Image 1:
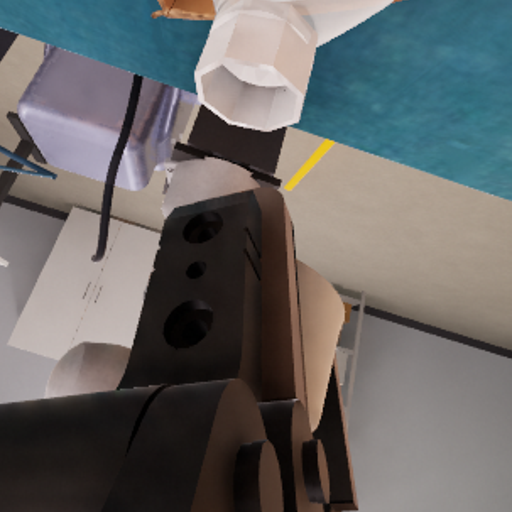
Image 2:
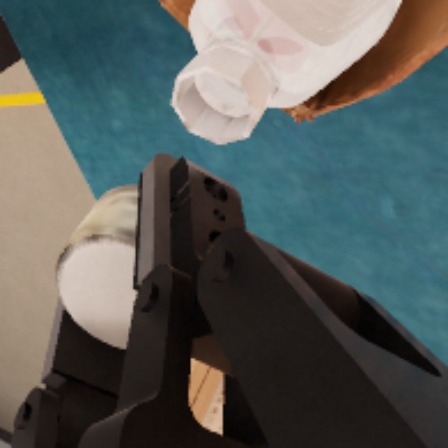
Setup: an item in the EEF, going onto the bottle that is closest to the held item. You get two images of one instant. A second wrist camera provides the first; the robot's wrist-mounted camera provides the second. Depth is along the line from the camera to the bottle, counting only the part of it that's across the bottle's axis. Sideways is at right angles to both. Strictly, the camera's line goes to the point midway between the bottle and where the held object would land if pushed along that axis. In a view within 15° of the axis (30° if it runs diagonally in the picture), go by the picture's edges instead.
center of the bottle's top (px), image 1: (247, 98)
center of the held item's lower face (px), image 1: (264, 292)
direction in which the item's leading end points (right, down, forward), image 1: [0.36, -0.66, 0.66]
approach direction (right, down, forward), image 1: [0.26, -0.86, 0.43]
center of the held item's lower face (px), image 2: (146, 241)
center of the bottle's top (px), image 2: (211, 106)
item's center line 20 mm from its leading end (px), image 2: (118, 292)
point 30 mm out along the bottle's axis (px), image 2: (162, 170)
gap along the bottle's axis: 39.2 mm
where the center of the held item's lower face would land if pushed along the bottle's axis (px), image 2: (208, 152)
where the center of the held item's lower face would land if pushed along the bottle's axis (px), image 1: (302, 134)

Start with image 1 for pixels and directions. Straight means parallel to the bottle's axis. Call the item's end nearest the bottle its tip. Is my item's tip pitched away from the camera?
Yes.

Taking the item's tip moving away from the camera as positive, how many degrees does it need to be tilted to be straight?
-17°

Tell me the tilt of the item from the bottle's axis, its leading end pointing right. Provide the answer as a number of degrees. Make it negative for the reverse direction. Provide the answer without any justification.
+8

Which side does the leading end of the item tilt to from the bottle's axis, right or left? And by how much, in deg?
right, 8°

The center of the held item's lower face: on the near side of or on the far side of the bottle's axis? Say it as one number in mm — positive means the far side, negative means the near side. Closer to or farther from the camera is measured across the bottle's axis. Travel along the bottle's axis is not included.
+8.4
